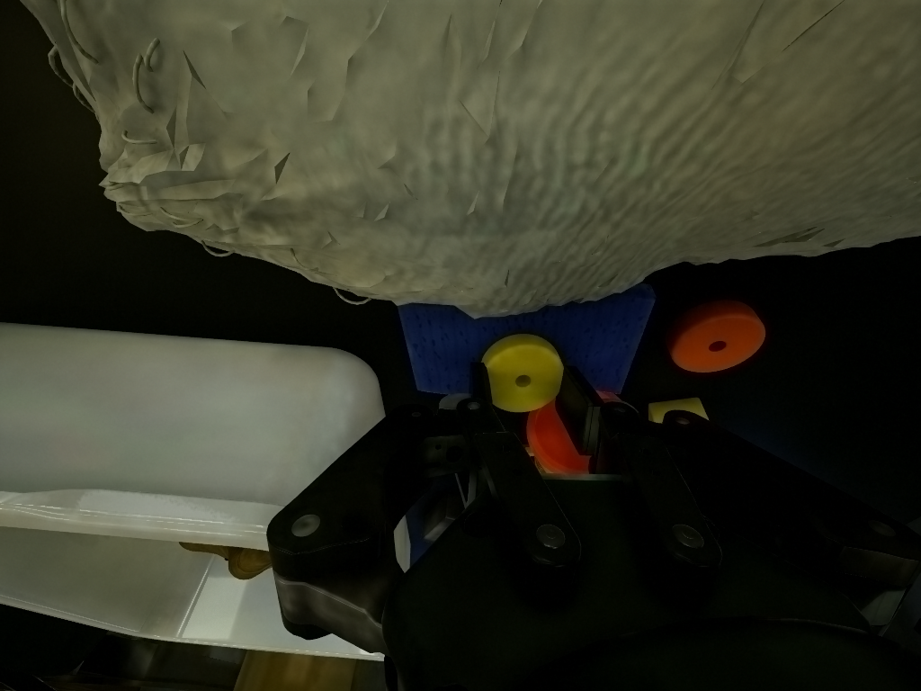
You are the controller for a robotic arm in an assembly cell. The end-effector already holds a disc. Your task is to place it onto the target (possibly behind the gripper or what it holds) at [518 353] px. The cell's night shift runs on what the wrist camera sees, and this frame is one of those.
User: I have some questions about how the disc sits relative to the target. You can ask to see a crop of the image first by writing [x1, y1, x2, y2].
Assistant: [240, 131, 800, 691]
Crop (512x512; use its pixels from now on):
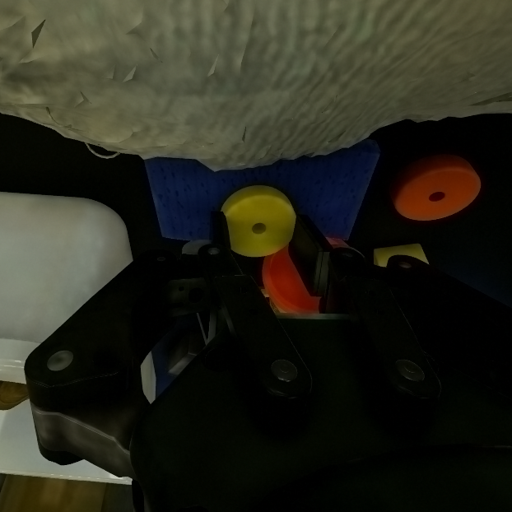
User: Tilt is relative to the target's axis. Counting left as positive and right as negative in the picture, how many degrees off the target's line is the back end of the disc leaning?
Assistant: -8°
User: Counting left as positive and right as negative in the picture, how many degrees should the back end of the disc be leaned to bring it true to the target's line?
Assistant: 8°
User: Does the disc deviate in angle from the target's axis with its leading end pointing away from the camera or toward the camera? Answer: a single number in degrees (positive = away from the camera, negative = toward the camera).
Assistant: 14
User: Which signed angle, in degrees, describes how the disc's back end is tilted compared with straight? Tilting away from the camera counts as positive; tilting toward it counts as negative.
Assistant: -14°
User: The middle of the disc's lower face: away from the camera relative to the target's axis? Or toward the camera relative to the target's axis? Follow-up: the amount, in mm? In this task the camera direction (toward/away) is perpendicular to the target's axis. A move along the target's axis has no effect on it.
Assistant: 1.6 mm away
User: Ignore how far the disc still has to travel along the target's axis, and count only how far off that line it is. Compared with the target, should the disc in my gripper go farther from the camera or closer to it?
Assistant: It should go closer to the camera.
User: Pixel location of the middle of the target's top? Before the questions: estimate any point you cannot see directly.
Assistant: (255, 203)
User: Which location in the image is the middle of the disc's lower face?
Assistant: (255, 215)
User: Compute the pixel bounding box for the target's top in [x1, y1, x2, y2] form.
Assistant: [136, 145, 383, 243]
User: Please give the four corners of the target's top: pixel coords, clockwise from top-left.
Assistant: (136, 156), (383, 145), (353, 241), (164, 243)
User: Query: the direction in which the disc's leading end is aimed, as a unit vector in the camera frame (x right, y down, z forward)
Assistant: [-0.02, -0.52, 0.86]
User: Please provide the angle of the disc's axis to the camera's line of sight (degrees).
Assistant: 36
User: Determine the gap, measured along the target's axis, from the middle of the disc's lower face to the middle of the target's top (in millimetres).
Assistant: 7.3
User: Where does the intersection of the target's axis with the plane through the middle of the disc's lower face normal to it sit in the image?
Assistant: (255, 213)
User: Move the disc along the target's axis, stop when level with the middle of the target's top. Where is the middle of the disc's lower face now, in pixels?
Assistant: (255, 205)
